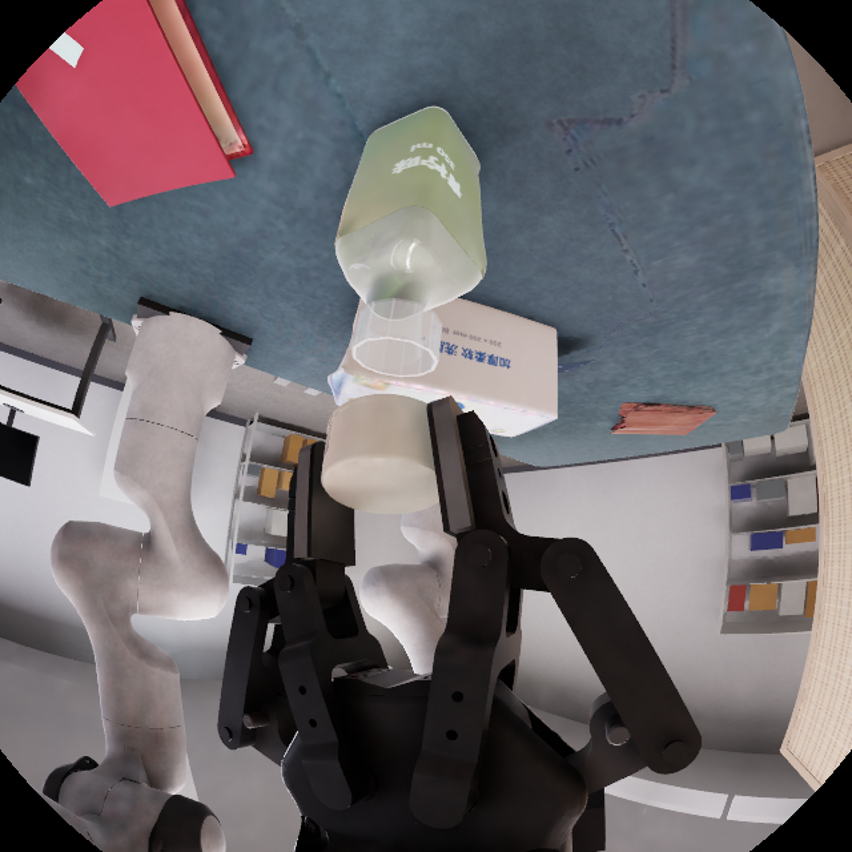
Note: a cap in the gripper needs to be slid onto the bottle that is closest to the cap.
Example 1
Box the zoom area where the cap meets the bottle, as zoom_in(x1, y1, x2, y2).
zoom_in(270, 240, 610, 580)
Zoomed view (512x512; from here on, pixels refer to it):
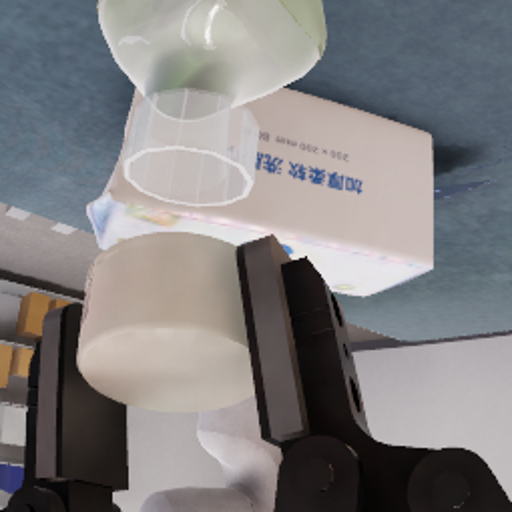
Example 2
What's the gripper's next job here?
Swing the cap's back end 4 degrees left and 21 degrees to the far side, pivoting on its leading end. Move the cap 1 mm left and 11 mm to the far side. Then push it straight on.
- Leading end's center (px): [177, 291]
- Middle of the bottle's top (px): [187, 179]
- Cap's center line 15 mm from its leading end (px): [174, 354]
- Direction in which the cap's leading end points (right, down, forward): [-0.02, -0.80, 0.59]
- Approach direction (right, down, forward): [0.10, -0.95, 0.28]
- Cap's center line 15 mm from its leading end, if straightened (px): [168, 361]
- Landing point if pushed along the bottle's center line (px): [196, 159]
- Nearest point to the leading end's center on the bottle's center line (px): [169, 302]
